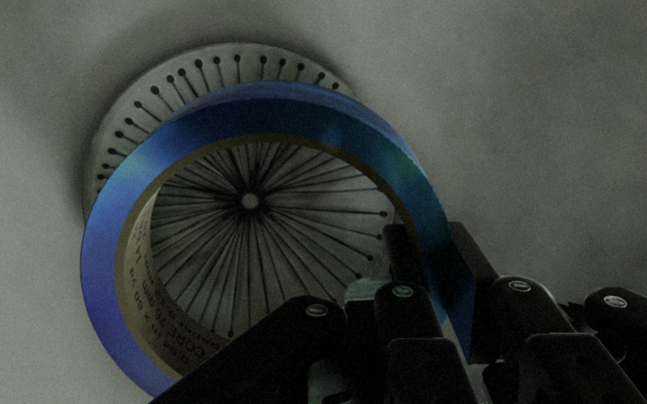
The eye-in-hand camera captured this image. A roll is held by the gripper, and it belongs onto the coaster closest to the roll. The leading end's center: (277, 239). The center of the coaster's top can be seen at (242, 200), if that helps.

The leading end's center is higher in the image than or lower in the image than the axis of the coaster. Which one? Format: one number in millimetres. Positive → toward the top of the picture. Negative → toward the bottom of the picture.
-7.8

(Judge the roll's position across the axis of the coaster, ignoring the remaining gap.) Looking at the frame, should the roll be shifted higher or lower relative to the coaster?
Higher

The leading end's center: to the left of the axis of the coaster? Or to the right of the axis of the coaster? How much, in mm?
11.6 mm right

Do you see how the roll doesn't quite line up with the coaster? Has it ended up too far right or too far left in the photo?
It's ended up too far right.

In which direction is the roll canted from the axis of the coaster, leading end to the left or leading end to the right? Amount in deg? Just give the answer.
2° right

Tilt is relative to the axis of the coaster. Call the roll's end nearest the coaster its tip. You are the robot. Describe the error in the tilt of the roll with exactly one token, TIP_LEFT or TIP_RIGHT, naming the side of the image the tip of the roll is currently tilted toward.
TIP_RIGHT

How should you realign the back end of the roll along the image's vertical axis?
Tilt it up

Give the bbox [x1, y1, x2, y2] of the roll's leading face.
[112, 80, 436, 375]

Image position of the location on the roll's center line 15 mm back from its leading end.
(273, 263)

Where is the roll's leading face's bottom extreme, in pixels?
(281, 376)

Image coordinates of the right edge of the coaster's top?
(396, 196)

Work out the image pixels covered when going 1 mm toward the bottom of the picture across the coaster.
3.0

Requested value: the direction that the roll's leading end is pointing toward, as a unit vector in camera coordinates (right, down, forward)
[-0.06, -0.30, 0.95]

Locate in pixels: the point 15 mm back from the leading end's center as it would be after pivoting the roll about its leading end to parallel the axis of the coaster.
(276, 255)

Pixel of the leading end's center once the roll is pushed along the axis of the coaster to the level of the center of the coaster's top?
(278, 222)

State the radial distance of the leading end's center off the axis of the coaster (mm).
14.0
